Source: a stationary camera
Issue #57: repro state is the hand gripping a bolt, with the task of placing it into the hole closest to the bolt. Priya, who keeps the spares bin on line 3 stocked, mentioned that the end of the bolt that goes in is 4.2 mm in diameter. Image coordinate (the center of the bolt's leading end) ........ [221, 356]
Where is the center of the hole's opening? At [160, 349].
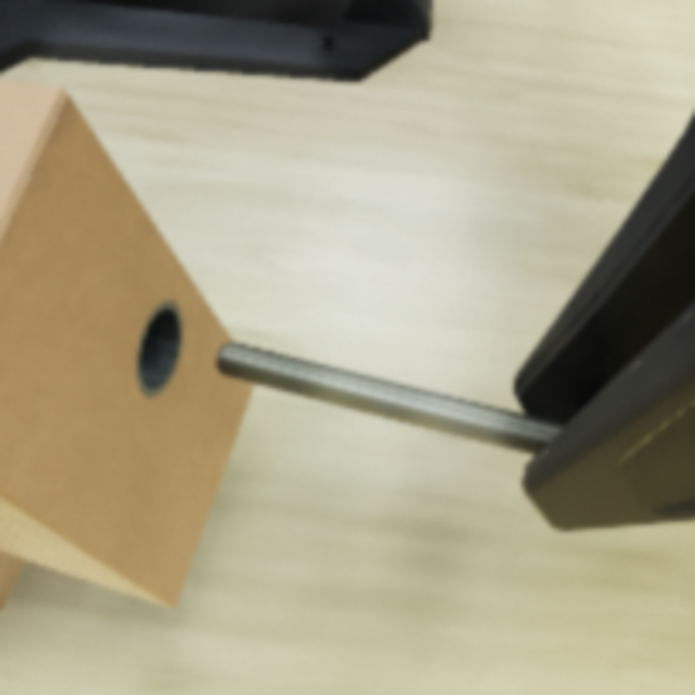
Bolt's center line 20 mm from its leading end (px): [381, 398]
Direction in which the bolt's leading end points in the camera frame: [-0.93, -0.20, 0.32]
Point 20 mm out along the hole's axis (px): [313, 384]
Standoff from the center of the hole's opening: 8 mm
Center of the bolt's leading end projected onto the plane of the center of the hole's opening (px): [161, 342]
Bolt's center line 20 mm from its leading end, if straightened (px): [380, 391]

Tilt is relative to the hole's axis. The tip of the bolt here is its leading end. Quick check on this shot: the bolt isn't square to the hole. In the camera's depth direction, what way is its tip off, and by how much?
Toward the camera, 4°

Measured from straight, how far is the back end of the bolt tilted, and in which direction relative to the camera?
4°, away from the camera
